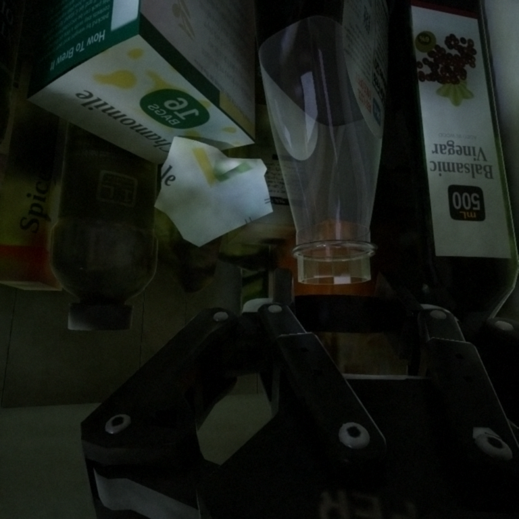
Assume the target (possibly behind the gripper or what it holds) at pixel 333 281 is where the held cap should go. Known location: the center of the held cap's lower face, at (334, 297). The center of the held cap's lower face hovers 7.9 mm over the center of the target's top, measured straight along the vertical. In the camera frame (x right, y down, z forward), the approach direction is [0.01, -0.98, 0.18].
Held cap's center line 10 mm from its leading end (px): (335, 319)
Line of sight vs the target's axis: 83 degrees
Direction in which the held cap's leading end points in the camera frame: [0.02, -0.99, 0.16]
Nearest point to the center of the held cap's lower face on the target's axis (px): (334, 298)
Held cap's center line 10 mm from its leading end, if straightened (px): (335, 319)
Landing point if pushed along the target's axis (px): (334, 279)
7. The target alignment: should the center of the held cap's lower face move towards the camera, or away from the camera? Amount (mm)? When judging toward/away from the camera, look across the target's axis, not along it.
Can't tell exactly from this view: probably between 4 mm towards and 13 mm away. I'd look again from closer, or from another side.
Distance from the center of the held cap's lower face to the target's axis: 6 mm
